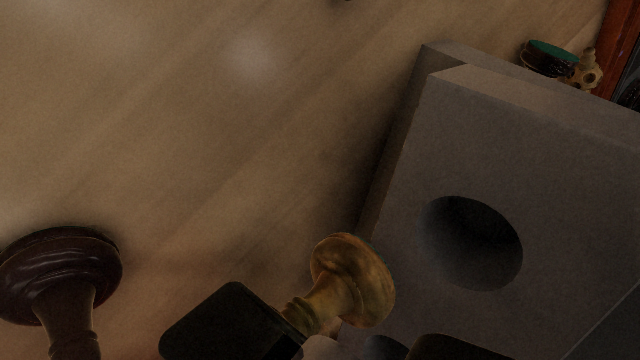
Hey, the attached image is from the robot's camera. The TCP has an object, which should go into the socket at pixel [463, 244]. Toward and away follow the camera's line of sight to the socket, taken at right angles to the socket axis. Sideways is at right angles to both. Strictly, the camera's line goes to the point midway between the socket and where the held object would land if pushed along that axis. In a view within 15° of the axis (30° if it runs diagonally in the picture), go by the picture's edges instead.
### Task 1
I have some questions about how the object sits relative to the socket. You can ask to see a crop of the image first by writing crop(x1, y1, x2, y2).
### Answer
crop(210, 10, 560, 360)
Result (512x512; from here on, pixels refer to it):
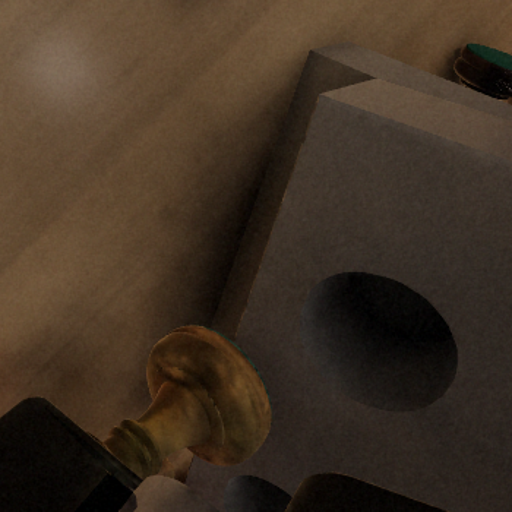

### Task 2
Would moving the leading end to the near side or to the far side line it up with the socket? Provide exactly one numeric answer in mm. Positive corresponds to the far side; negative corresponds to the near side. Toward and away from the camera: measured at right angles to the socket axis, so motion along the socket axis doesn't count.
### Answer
-22

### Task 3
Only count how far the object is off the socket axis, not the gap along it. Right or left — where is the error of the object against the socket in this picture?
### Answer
Left

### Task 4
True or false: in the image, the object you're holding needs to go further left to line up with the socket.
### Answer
False

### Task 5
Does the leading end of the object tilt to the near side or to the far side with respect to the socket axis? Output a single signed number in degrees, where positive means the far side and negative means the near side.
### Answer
-4

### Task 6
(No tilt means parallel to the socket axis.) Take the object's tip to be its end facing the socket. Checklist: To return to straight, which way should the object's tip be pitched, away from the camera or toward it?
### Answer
The tip should be pitched 4° away from the camera.

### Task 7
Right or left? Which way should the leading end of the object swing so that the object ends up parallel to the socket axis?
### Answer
left

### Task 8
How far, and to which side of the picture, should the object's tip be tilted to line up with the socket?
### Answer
5° to the left
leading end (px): (218, 384)
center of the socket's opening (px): (370, 343)
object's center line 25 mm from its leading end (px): (141, 444)
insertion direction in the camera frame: [0.62, -0.33, 0.72]
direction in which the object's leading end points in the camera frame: [0.70, -0.32, 0.64]
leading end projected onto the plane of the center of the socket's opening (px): (259, 344)
